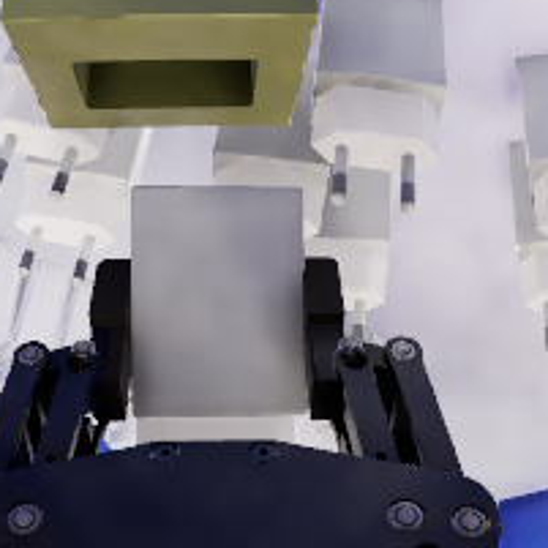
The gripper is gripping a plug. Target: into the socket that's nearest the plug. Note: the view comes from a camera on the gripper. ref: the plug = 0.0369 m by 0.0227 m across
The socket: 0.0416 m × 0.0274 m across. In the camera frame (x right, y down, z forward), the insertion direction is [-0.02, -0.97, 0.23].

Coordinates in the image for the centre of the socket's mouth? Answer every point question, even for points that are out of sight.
(166,85)

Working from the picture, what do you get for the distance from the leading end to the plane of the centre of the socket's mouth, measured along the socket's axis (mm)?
27 mm

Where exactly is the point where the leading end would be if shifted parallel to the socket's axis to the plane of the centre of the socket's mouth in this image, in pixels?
(211,84)

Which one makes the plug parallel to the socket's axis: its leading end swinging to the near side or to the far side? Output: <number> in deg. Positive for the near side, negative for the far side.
-7.1

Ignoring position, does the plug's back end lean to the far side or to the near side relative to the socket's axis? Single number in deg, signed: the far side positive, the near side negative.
7.1

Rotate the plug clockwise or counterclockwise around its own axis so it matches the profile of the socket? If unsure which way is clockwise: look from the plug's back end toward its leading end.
counterclockwise

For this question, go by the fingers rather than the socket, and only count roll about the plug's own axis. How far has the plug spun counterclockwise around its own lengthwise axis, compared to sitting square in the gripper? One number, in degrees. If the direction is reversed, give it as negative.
-7.5

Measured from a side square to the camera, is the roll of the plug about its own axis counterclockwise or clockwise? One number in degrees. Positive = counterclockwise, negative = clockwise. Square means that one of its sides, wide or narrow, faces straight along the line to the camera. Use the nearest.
-5.7

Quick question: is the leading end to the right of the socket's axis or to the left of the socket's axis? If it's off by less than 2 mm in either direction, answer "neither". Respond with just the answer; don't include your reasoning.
right

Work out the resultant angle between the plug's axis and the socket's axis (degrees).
7.1°
